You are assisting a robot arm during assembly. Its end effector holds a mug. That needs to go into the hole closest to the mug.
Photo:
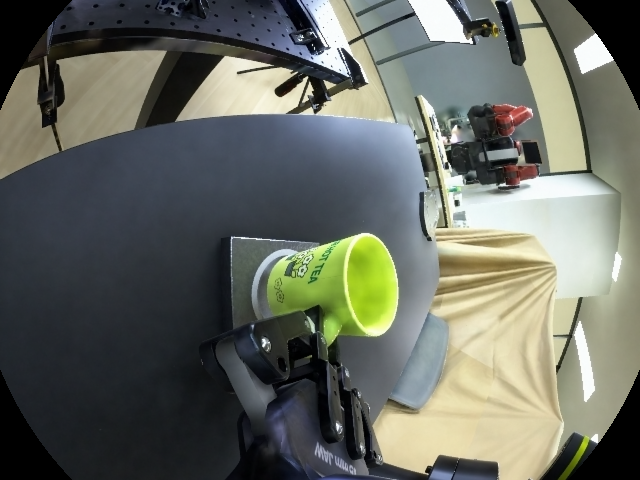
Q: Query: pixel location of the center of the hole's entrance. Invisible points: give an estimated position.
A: (287, 292)
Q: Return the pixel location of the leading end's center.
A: (298, 292)
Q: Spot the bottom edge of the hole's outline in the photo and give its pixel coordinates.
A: (283, 328)
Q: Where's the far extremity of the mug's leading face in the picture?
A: (324, 295)
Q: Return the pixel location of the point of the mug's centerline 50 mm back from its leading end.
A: (334, 289)
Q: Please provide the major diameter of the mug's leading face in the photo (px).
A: 77 px
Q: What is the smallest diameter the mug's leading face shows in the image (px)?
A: 58 px
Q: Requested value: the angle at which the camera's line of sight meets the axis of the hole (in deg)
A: 43°
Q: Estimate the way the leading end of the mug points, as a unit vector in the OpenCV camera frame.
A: [-0.73, 0.22, 0.65]
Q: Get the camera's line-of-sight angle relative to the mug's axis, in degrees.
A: 42°
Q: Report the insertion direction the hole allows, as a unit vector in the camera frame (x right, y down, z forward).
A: [-0.77, 0.06, 0.64]
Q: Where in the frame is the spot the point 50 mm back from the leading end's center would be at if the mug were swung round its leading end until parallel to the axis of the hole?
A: (336, 297)
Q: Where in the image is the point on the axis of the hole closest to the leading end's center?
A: (299, 293)
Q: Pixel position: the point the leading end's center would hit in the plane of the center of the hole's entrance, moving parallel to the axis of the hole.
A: (287, 291)
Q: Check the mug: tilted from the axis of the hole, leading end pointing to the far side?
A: yes
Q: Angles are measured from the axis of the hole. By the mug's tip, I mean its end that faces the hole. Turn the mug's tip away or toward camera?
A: toward
